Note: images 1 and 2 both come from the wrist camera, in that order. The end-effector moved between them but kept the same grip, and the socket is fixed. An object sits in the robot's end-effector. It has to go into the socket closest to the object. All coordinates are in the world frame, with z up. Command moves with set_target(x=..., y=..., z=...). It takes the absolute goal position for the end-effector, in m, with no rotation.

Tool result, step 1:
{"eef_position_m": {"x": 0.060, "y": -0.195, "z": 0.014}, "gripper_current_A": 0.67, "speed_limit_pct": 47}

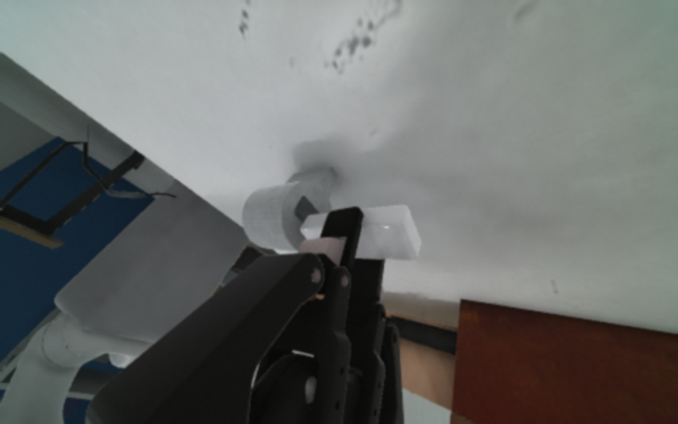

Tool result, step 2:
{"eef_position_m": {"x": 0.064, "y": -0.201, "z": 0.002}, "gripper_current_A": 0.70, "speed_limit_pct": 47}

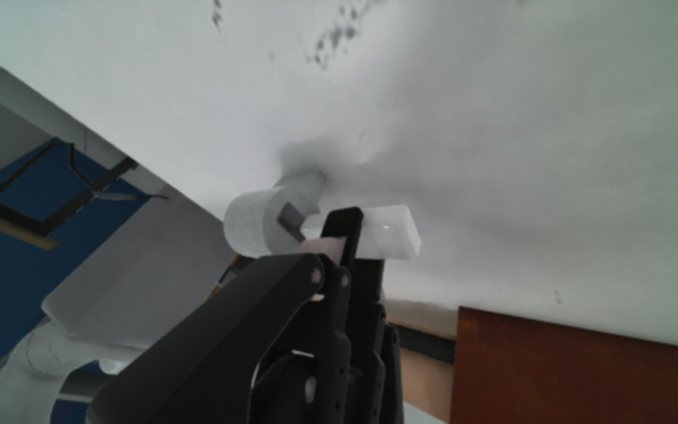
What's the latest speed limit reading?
47%
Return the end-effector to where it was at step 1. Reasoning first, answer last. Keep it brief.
Now at {"x": 0.064, "y": -0.201, "z": 0.002}
Move by {"x": -0.004, "y": 0.006, "z": 0.012}
x: 0.064 - 0.004 = 0.060
y: -0.201 + 0.006 = -0.195
z: 0.002 + 0.012 = 0.014
So: set_target(x=0.060, y=-0.195, z=0.014)
